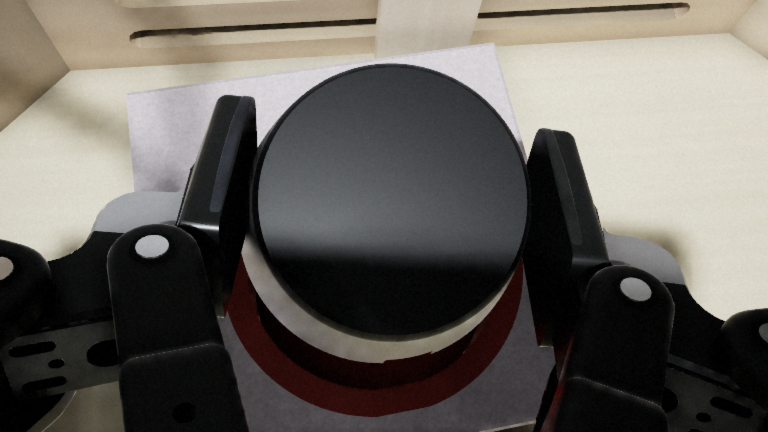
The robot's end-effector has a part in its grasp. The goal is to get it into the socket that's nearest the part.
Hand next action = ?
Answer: Swing the part's top 2 deg left and 15 deg farther from the camera, pivoting on its lower end. Then push it straight in.

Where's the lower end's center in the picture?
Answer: (381, 219)

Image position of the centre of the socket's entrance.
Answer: (373, 261)

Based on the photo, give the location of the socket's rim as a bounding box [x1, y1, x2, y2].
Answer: [247, 148, 498, 389]

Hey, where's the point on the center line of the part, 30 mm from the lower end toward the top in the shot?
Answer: (390, 204)

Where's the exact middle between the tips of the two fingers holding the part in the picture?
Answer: (392, 142)

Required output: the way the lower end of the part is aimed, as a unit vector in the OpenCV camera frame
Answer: [-0.06, 0.09, 0.99]

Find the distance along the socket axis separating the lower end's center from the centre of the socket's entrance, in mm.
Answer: 34.4 mm

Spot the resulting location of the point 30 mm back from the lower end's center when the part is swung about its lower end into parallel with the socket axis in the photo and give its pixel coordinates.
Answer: (390, 161)

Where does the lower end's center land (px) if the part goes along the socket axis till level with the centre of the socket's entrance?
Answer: (374, 263)

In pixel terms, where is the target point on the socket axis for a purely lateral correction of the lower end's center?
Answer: (381, 215)

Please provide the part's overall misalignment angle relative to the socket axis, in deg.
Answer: 15 deg
